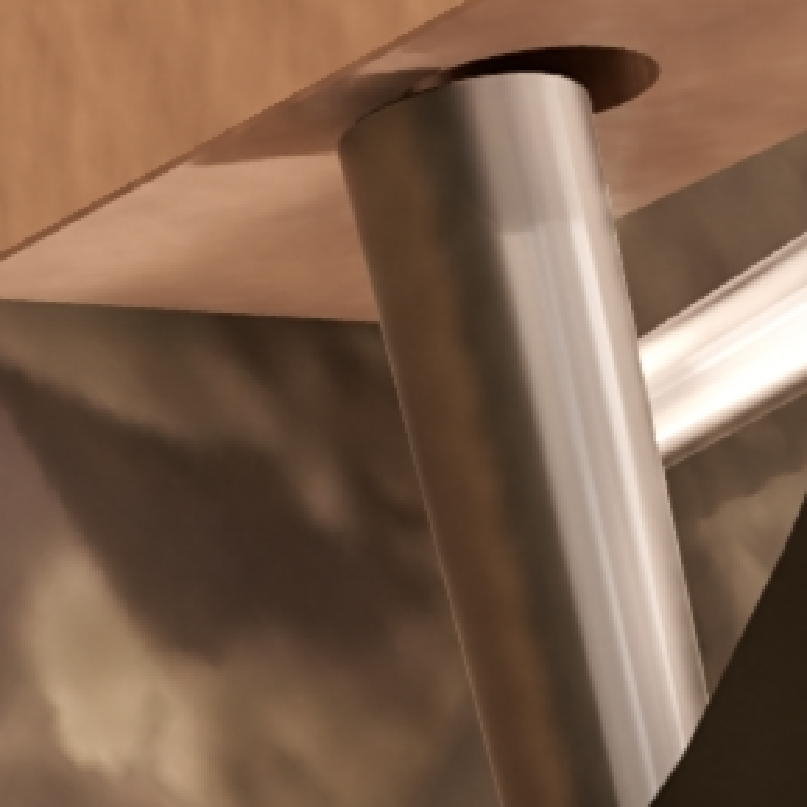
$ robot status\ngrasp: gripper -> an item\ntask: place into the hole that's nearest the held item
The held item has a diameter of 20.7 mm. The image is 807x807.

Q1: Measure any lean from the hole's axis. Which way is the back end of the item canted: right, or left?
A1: It's canted right.
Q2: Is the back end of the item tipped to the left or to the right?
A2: right
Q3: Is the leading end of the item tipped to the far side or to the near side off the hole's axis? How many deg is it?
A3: 1° to the far side
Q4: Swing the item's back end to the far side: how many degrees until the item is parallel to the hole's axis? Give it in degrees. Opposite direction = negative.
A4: 1
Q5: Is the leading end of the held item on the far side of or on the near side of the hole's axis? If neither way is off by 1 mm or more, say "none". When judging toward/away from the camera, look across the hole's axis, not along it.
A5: none
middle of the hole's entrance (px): (528, 90)
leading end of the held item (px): (461, 119)
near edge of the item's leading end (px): (454, 79)
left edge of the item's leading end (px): (335, 147)
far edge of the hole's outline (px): (532, 128)
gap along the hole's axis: 1.5 mm
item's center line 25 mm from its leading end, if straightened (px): (505, 420)
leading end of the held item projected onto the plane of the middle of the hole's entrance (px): (459, 101)
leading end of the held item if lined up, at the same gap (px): (530, 108)
